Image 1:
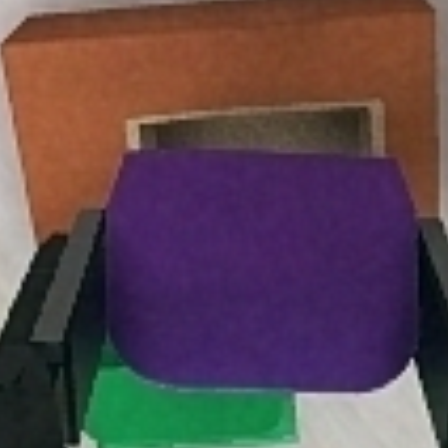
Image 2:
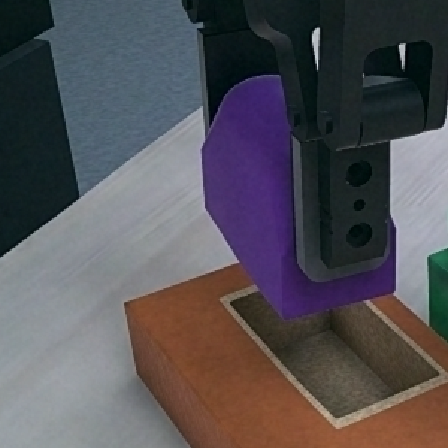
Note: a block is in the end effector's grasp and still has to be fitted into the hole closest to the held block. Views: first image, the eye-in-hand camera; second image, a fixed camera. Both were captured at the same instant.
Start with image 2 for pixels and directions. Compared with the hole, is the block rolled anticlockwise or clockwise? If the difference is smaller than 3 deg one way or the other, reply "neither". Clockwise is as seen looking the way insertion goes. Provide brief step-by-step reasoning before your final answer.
Across its leading end, its midline runs from (238, 262) to (347, 239)
Matched to the hole, that would run from (240, 265) to (344, 236)
So it's rolled about 6° clockwise
Answer: clockwise

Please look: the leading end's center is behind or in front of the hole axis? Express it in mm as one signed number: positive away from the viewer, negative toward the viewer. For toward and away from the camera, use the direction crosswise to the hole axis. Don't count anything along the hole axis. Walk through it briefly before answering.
Image 2: leading end at (293, 250), hole at (329, 337)
Image 1: leading end at (258, 207), hole at (257, 167)
Let g be the gap along the axis, d the offset away from image 2's camera, and s the offset to the right in image 2
s ≈ -7.4 mm
In image 2 it looks 23.6 mm out along the axis: 0.81 g + 0.59 d + 0.01 s = 23.6
In image 1 it looks -0.1 mm across the axis (right is positive): 0.92 d - 0.38 s = -0.1
Solving: g = 31.5 mm, d = -3.2 mm
Answer: -3.2

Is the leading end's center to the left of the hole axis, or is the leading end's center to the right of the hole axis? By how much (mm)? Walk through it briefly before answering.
Leading end at (293, 250), hole at (329, 337)
Gap along the axis ≈ 31.6 mm
Pushed straight in, it lands at (303, 346)
Its miss has a component of 26.7 px to the left
Scale that way ≈ 3.58 px/mm
Offset = 26.7 / 3.58 = 7.5 mm
Answer: 7.5 mm left
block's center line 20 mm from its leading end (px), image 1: (260, 269)
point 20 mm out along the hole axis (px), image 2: (324, 277)
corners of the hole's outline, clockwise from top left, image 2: (226, 301), (325, 266), (442, 375), (333, 420)
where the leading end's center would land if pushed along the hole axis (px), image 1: (256, 141)
